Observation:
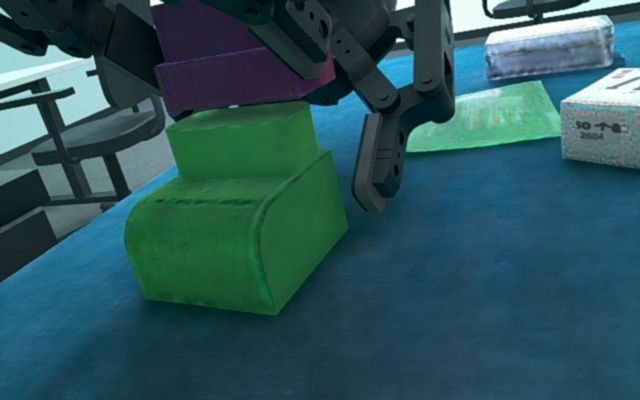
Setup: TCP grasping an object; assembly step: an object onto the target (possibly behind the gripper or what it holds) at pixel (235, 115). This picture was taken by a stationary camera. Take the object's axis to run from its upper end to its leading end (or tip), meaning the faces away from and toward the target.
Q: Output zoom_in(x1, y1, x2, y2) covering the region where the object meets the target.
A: zoom_in(40, 0, 400, 360)
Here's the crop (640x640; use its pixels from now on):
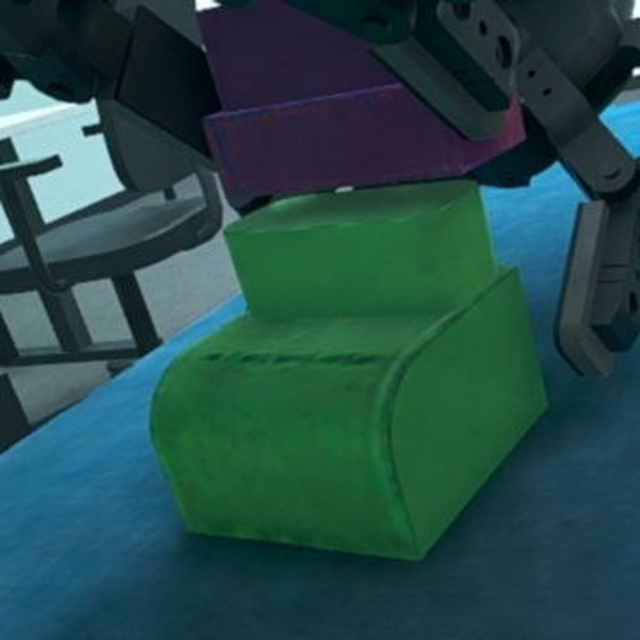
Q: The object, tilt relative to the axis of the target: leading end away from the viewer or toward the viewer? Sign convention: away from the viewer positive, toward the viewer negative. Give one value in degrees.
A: 0
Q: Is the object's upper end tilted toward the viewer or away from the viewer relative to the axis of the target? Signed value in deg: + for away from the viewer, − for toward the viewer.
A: 0
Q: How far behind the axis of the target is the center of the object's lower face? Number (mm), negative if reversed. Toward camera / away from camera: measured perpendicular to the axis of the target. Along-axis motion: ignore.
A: 4
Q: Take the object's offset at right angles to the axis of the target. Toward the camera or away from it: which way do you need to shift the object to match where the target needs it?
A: Toward
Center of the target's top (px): (347, 205)
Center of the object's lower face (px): (373, 171)
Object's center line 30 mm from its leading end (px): (338, 36)
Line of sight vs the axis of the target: 78 degrees
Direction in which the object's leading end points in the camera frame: [0.21, 0.90, 0.38]
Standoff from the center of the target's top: 5 mm
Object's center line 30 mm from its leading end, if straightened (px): (339, 36)
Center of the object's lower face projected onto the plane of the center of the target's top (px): (379, 193)
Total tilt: 0 degrees
